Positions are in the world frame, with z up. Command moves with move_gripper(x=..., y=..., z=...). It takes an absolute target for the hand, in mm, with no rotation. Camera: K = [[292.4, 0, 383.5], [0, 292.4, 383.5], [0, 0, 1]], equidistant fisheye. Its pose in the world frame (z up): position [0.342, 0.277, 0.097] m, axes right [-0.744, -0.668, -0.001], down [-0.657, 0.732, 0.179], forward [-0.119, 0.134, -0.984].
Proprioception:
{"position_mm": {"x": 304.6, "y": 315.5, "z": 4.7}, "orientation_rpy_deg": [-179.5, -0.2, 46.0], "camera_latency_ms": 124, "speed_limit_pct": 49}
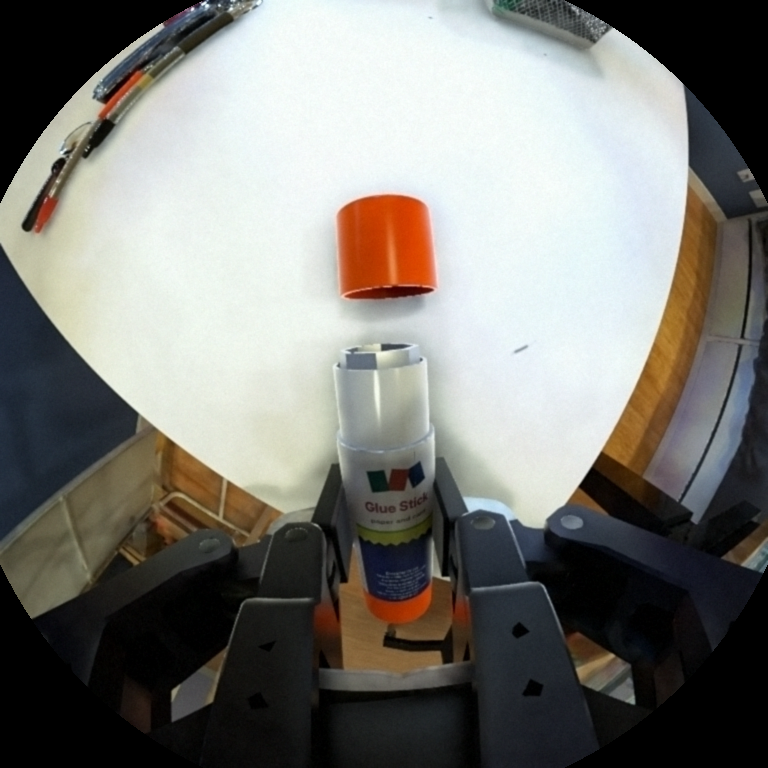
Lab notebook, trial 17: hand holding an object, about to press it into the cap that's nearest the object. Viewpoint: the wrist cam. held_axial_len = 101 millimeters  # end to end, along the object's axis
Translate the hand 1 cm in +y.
move_gripper(x=304.6, y=325.5, z=4.7)
